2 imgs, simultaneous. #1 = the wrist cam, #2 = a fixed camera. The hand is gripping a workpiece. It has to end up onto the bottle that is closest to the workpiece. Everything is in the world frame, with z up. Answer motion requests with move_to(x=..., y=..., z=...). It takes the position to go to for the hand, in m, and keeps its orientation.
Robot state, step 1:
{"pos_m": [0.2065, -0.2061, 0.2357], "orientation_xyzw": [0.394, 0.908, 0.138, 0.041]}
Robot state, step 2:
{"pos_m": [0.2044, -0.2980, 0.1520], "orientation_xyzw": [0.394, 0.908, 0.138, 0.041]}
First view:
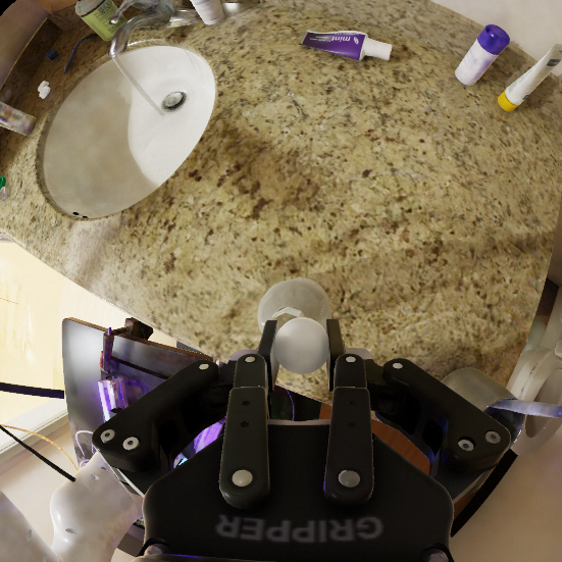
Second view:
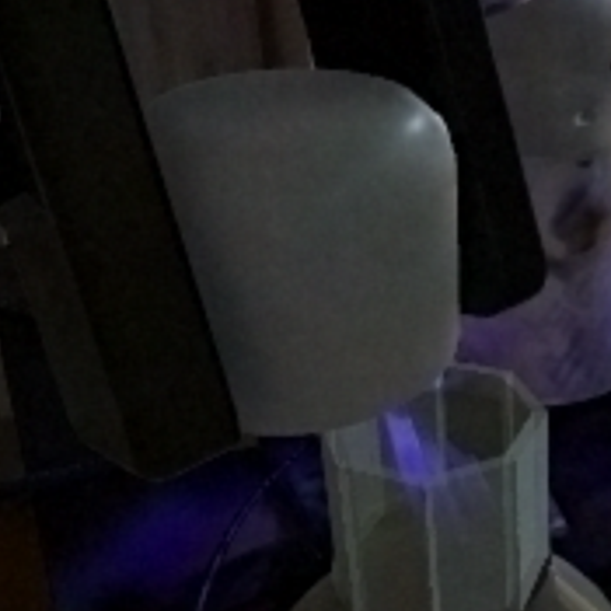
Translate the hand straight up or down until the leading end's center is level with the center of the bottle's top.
move_to(x=0.2044, y=-0.2980, z=0.1415)
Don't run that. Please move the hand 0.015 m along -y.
move_to(x=0.2044, y=-0.3130, z=0.1520)
